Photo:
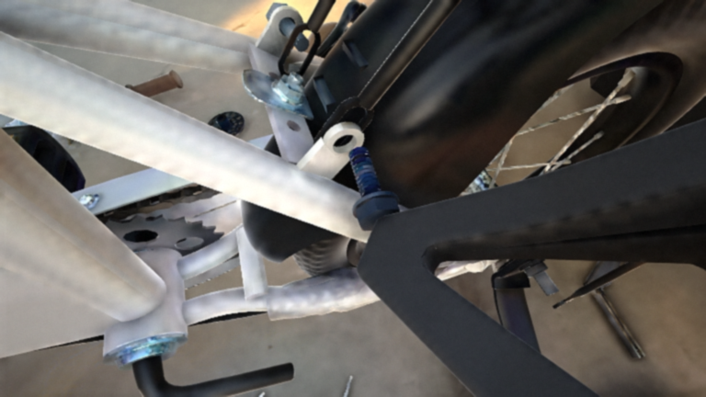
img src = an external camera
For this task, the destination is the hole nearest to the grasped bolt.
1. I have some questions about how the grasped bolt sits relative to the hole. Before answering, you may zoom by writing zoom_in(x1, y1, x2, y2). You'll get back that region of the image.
zoom_in(290, 80, 450, 240)
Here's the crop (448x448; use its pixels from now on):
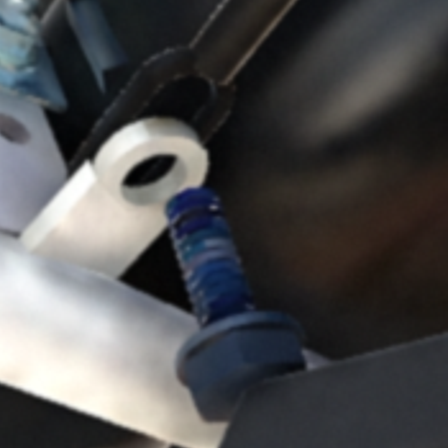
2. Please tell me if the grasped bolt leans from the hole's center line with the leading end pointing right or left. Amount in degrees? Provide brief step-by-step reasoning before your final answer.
Leading end at (192, 206)
20 mm back along its center line: (246, 377)
If it were straight, that would be at (276, 368)
The difference has a component of 30.8 px left
At about 11.42 px/mm, that's 30.8 / 11.42 = 2.7 mm
Its tail end leans asin(2.7 / 20) = 8° that way, so its leading end points right
Answer: Right, 8°
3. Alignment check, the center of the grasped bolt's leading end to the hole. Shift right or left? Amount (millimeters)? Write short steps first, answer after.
Leading end at (192, 206), hole at (154, 180)
Gap along the axis ≈ 5.2 mm
Pushed straight in, it lands at (173, 171)
Its miss has a component of 20.8 px right
Scale that way ≈ 9.64 px/mm
Offset = 20.8 / 9.64 = 2.2 mm
Answer: Left, 2.2 mm
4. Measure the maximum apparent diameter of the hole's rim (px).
69 px
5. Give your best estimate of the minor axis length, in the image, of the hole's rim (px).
45 px
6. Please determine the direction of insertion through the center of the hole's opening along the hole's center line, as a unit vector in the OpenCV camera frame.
[-0.36, -0.79, 0.50]
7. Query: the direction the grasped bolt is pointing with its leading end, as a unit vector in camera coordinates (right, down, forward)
[-0.23, -0.83, 0.51]
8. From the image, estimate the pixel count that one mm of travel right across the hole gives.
9.6
